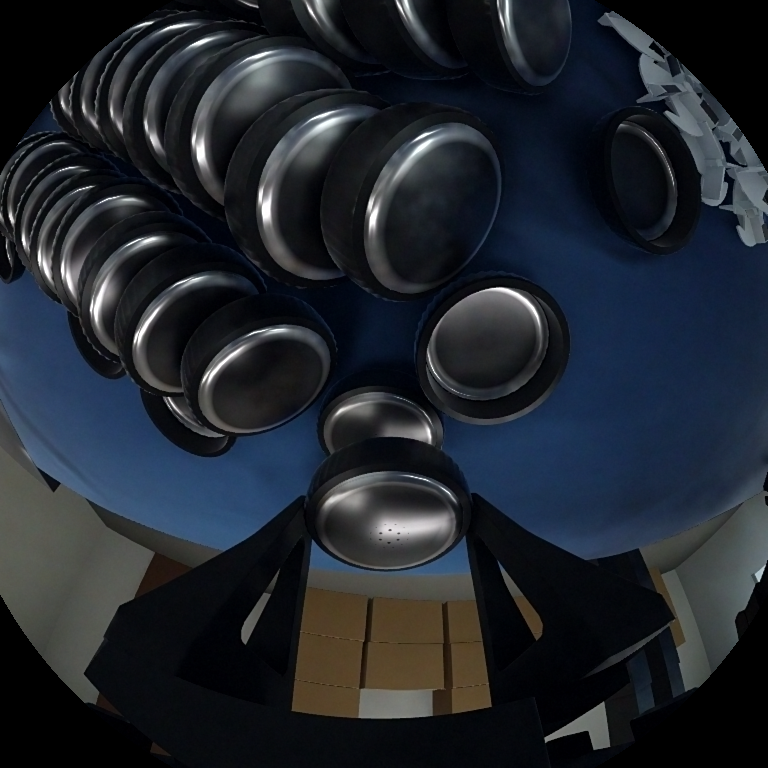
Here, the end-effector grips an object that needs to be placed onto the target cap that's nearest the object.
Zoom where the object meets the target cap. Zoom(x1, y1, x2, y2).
zoom(280, 360, 540, 620)
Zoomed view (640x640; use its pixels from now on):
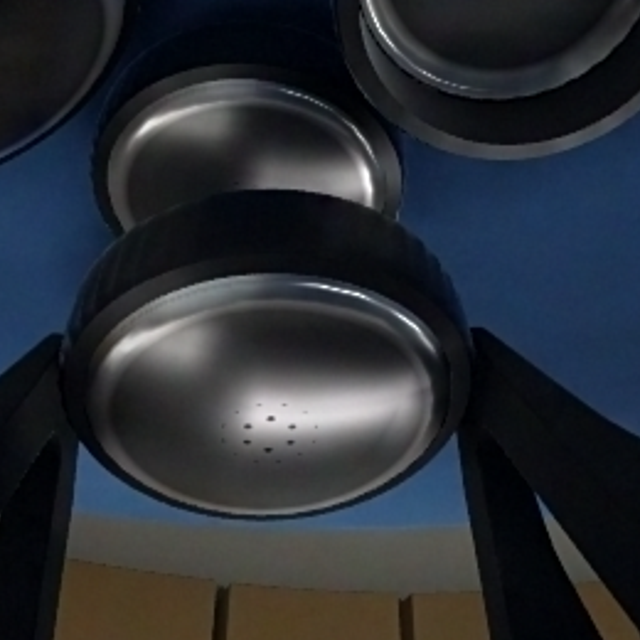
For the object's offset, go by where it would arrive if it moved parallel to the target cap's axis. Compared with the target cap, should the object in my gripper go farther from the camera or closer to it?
It should go closer to the camera.
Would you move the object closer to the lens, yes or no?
Yes
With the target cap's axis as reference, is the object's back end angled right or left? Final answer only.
Right
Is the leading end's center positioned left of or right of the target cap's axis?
Right
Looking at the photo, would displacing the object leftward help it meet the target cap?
Yes
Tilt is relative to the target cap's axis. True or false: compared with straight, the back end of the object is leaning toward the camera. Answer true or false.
true
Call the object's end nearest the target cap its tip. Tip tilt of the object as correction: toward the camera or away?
As correction, the tip should be tilted 10° toward the camera.
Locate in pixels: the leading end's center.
[266, 349]
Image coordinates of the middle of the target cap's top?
[244, 210]
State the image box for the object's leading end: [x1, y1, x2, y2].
[72, 184, 458, 465]
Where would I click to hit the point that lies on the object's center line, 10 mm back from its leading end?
[268, 399]
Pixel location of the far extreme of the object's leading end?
[258, 465]
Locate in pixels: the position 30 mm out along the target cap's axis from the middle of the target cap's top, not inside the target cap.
[233, 351]
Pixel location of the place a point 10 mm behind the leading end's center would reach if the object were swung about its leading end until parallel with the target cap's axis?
[263, 406]
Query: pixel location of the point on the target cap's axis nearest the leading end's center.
[234, 339]
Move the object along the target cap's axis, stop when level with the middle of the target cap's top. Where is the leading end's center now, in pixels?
[271, 220]
